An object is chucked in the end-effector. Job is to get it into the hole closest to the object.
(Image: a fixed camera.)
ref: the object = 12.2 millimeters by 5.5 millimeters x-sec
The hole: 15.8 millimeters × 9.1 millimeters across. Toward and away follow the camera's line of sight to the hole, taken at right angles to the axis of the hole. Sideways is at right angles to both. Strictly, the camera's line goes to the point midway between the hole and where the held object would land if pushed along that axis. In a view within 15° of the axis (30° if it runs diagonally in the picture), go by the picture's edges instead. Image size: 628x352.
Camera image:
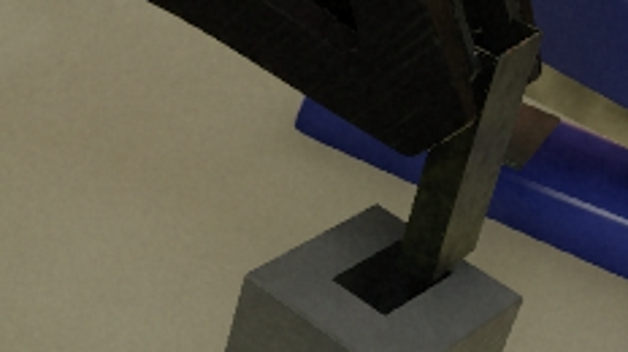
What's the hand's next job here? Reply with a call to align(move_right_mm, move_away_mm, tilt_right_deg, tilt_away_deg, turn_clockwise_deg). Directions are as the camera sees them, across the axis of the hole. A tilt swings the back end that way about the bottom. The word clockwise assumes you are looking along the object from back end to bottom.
align(-4.5, -5.9, 2, -1, 4)

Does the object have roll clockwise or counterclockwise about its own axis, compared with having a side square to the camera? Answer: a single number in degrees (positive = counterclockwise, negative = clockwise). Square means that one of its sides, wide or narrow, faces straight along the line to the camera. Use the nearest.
-21.3

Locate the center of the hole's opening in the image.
[392, 276]

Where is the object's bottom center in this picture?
[435, 257]

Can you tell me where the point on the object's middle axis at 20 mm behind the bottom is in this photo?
[473, 132]

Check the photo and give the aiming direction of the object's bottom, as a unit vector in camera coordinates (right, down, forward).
[-0.12, 0.84, 0.54]

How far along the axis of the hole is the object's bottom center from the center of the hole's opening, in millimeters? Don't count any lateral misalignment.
1.2 mm

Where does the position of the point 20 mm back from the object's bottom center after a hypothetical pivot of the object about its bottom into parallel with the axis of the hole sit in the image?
[478, 135]

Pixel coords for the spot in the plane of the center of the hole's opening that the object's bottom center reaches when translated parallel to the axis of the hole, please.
[433, 264]

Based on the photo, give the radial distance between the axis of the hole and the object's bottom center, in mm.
7.4
